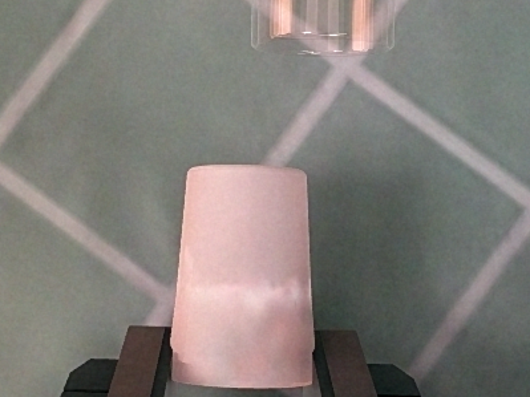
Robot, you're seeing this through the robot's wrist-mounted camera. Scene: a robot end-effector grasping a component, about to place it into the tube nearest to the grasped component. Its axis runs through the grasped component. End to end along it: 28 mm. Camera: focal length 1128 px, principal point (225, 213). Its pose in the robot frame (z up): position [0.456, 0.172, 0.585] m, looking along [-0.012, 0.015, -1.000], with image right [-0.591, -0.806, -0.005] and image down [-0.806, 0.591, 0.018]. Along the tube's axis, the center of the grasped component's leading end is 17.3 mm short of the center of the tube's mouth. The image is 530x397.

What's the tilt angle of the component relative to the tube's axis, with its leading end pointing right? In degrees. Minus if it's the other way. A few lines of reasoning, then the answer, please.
Leading end at (247, 169)
20 mm back along its center line: (243, 319)
If it were straight, that would be at (244, 319)
The difference has a component of 0.5 px left
At about 7.51 px/mm, that's 0.5 / 7.51 = 0.1 mm
Its back end leans asin(0.1 / 20) = 0° that way
=> 0

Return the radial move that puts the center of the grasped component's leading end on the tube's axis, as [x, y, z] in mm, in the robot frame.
[-6.2, -8.1, -6.8]

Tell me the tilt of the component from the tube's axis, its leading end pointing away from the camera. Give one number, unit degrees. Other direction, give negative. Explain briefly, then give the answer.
If it were straight, the component would be seen about 89° from end-on
It's seen about 85° from end-on
Its back end leans 89 - 85 = 4° closer to the camera, so its leading end points farther from the camera
=> 4

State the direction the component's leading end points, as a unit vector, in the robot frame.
[0.79, -0.61, -0.07]

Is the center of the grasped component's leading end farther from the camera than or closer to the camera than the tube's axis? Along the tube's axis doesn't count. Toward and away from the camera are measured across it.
closer

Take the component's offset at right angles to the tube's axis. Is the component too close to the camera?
Yes.

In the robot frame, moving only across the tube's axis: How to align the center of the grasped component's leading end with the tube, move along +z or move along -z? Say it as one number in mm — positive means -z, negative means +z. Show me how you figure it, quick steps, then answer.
Move right ≈ 9.8 mm, along [-0.61, -0.79, 0.05]
Move farther from the camera ≈ 7.3 mm, along [-0.03, -0.04, -1.00]
z: 9.8 × 0.05 + 7.3 × -1.0 = -6.8 mm
=> 6.8

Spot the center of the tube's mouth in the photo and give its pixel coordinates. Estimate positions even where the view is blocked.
(322, 47)

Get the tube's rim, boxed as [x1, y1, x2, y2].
[256, 38, 387, 55]

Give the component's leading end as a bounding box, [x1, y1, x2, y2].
[187, 163, 306, 174]

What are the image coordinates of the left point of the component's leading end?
(187, 168)

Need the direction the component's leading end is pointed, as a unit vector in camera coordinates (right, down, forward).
[0.03, -1.00, 0.05]

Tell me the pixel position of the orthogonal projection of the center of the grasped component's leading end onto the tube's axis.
(319, 172)

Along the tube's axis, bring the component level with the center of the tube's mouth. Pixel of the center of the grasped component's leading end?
(249, 39)

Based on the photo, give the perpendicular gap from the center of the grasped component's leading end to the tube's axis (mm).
12.2 mm
